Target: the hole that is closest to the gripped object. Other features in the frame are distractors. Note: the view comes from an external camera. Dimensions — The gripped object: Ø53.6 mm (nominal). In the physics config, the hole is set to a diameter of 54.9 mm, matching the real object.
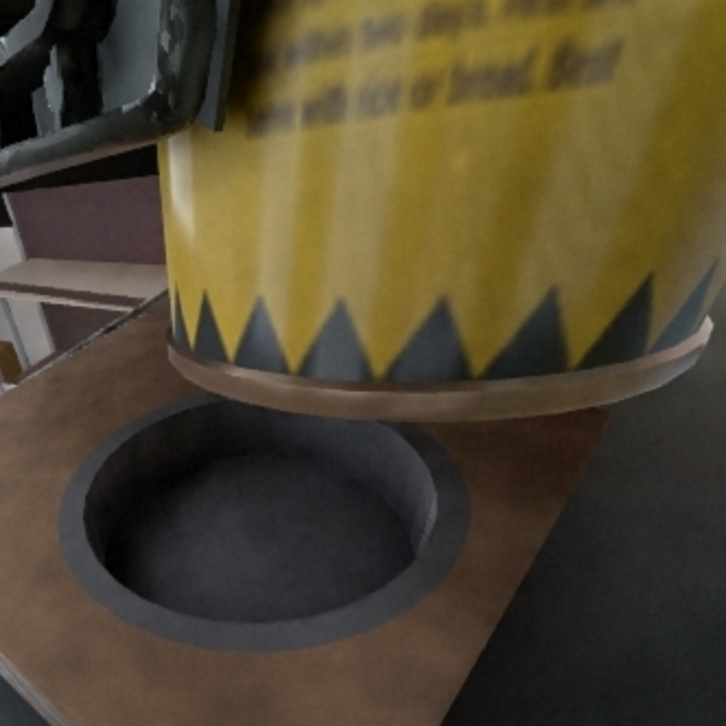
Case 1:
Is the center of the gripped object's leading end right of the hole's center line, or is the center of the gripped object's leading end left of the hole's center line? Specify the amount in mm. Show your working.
Bottom at (391, 334), hole at (248, 484)
Gap along the axis ≈ 23.2 mm
Pushed straight in, it lands at (363, 486)
Its miss has a component of 114.6 px right
Scale that way ≈ 6.55 px/mm
Offset = 114.6 / 6.55 = 17.5 mm
=> right, 17.5 mm
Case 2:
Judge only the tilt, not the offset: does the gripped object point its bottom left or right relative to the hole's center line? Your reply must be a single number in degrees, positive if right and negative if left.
0
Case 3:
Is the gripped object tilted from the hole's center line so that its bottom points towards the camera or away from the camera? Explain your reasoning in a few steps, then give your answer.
If it were straight, the gripped object would be seen about 66° from end-on
It's seen about 76° from end-on
Its tail end leans 76 - 66 = 10° away from the camera, so its bottom points towards the camera
=> towards
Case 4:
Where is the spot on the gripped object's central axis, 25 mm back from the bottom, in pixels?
(441, 35)
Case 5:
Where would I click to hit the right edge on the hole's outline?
(436, 489)
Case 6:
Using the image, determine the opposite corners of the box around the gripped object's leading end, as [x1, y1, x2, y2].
[169, 288, 697, 424]
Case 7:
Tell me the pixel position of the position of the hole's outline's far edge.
(265, 396)
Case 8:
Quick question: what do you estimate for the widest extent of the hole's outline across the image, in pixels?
354 px
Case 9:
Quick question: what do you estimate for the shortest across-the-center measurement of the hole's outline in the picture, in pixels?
225 px
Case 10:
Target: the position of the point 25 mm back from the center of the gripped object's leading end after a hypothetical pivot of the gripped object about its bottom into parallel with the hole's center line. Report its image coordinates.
(446, 32)
